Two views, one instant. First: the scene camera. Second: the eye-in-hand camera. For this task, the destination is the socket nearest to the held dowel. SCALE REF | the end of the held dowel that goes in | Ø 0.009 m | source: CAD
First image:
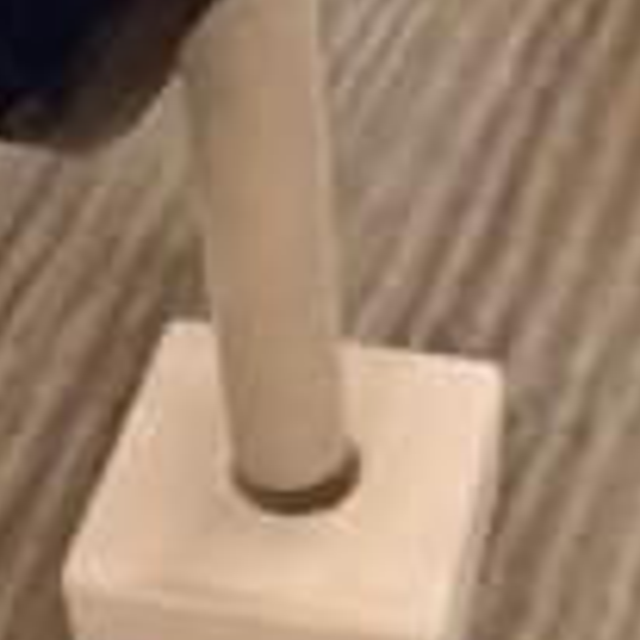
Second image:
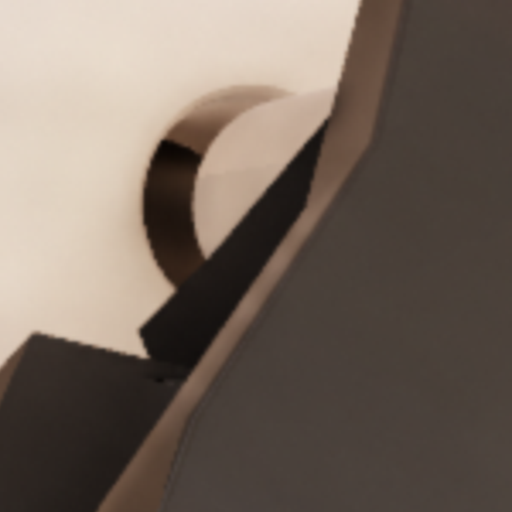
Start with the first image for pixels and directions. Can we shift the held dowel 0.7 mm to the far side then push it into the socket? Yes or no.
No. Swing the held dowel's rear end 2.1° right and 3.4° to the near side, pivoting on its leading end. Then make that move, and push it straight in.
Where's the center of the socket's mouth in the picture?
[296, 464]
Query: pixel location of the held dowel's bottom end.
[290, 450]
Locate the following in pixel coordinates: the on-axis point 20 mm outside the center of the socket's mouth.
[289, 254]
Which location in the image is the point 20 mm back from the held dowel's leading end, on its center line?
[270, 225]
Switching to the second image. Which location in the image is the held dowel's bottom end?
[297, 208]
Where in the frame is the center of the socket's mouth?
[260, 207]
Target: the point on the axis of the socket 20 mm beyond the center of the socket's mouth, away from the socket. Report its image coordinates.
[455, 147]
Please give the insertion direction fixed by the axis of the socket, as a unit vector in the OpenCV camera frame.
[-0.37, 0.03, 0.93]
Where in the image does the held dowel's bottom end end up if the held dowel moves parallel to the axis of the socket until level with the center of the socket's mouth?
[278, 214]
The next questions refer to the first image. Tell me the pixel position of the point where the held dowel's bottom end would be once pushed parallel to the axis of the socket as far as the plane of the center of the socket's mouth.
[290, 470]
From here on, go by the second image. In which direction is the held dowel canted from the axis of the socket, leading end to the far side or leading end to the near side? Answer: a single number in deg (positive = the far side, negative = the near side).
3.4
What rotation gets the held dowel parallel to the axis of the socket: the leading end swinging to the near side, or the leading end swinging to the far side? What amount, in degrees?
3.4° to the near side
